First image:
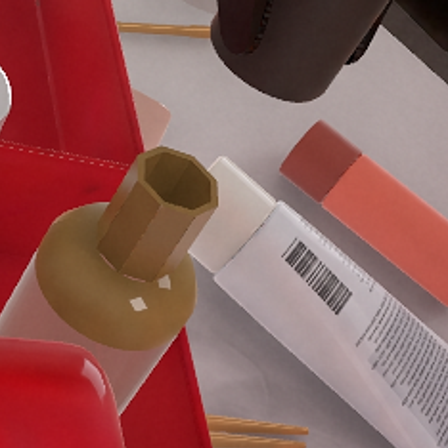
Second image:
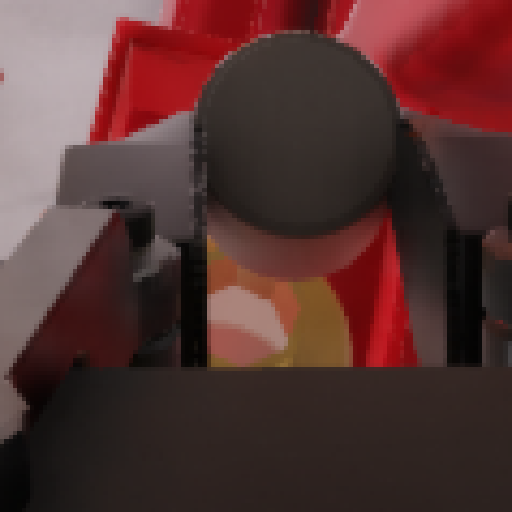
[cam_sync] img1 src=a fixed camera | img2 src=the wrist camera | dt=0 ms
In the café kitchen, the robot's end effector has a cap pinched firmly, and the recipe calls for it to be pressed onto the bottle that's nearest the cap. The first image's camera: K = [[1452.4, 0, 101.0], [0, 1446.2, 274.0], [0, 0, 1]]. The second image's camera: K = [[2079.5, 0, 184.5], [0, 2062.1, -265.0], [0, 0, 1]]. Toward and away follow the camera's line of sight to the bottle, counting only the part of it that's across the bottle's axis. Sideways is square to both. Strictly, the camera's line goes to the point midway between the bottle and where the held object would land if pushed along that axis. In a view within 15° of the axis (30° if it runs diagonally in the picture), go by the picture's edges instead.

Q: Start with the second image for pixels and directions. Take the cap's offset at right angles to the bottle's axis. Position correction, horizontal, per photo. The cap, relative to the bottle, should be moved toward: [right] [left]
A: Left

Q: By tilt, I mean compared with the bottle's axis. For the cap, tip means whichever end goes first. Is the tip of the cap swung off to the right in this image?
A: Yes.

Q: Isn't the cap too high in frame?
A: Yes

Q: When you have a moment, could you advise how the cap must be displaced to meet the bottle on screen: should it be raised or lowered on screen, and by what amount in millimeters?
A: Lowered, 6.0 mm

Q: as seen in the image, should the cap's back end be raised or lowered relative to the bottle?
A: it should be raised.
